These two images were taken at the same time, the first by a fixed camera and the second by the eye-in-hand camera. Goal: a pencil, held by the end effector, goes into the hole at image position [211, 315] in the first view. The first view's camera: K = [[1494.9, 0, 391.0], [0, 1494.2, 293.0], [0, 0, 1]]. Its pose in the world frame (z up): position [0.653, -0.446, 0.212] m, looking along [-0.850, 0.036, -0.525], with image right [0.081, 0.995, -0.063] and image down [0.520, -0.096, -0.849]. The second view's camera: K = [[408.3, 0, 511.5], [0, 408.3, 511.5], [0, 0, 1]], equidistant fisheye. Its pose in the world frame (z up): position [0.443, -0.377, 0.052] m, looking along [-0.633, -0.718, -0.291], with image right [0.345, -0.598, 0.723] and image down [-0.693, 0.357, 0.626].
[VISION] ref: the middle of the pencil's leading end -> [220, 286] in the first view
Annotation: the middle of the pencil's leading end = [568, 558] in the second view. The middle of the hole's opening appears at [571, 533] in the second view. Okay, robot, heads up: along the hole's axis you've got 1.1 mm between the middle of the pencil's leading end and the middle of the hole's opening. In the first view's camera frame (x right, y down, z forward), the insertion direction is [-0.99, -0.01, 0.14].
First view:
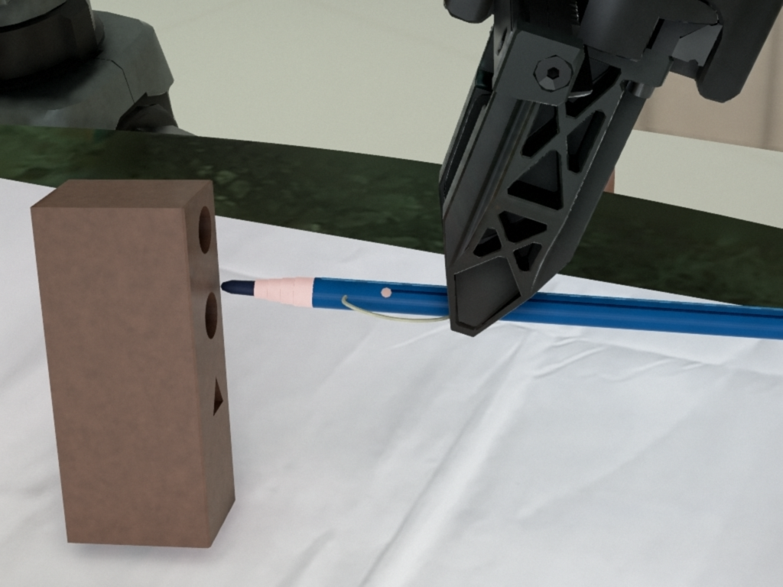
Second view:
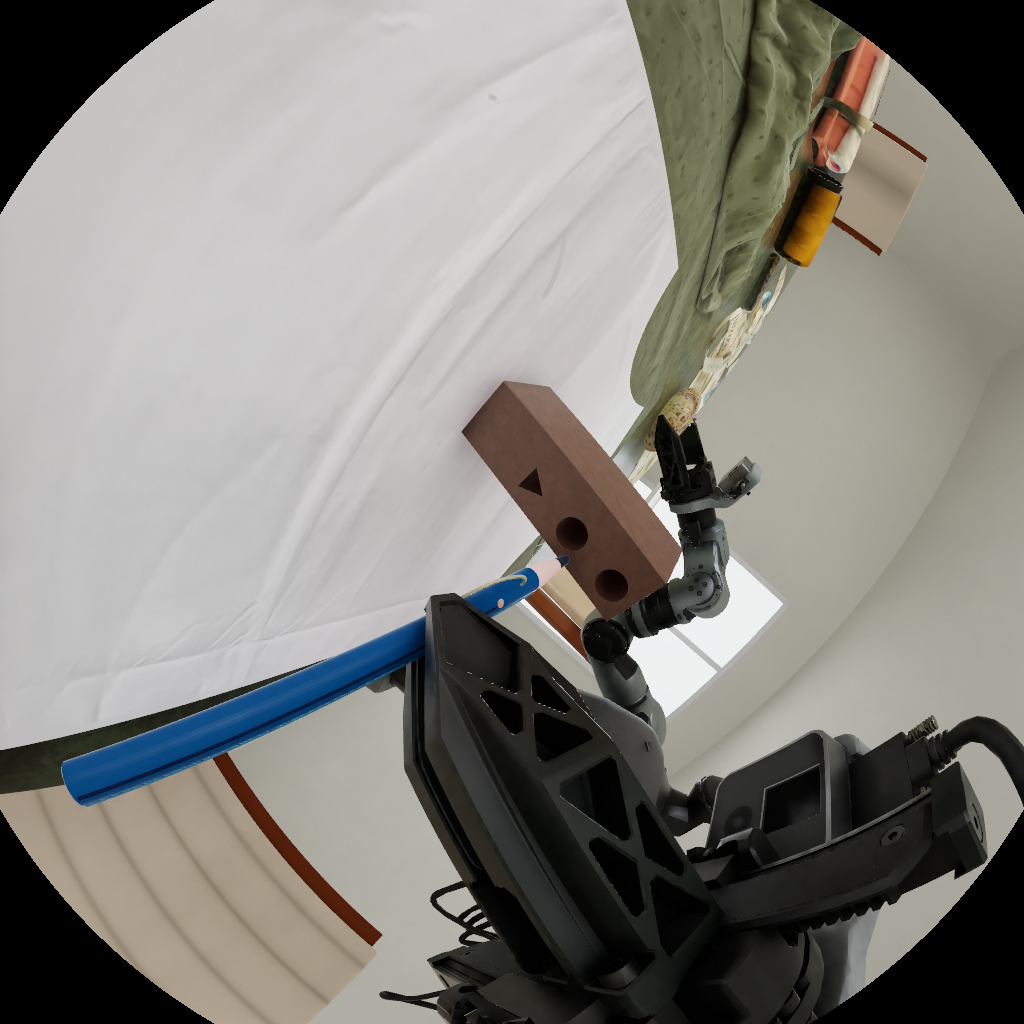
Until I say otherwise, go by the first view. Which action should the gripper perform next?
Tilt the pencil's back end 3° toward the top of the picture and 5° to the near side, pivoting on its leading end. Shift the pencil 6.7 mm toward the bottom of the picture and 3.5 mm to the near side. Then slide it straight in.
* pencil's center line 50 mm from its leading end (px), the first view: [439, 301]
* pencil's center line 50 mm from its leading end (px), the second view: [453, 619]
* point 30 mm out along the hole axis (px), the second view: [523, 564]
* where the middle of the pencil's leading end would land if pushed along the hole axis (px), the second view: [569, 557]
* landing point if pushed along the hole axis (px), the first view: [215, 286]
